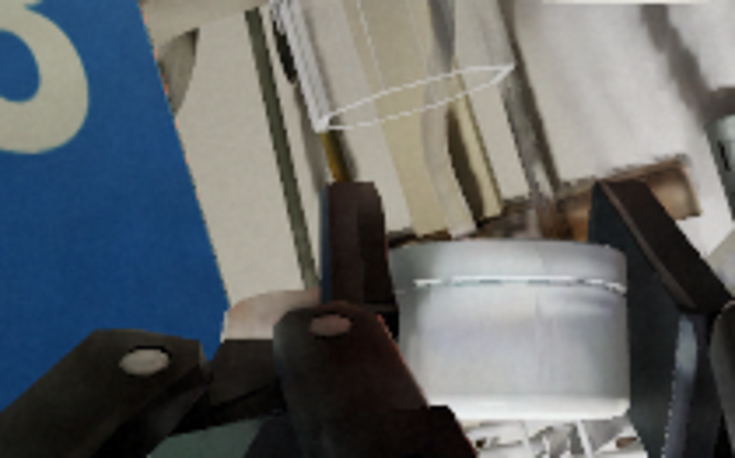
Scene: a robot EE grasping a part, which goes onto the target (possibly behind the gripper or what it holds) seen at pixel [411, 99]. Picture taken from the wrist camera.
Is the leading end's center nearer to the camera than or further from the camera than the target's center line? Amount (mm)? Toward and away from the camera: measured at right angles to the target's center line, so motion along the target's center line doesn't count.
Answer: Unclear from this view: somewhere between 2.0 mm nearer and 12.0 mm further. A closer look or another angle would help.
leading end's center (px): [497, 259]

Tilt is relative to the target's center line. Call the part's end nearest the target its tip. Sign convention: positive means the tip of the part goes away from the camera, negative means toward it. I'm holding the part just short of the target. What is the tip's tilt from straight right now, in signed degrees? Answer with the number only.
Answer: 9
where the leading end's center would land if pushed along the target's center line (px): [447, 91]
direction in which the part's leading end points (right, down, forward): [0.00, -0.98, 0.20]

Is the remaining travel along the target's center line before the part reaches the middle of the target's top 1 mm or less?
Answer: no
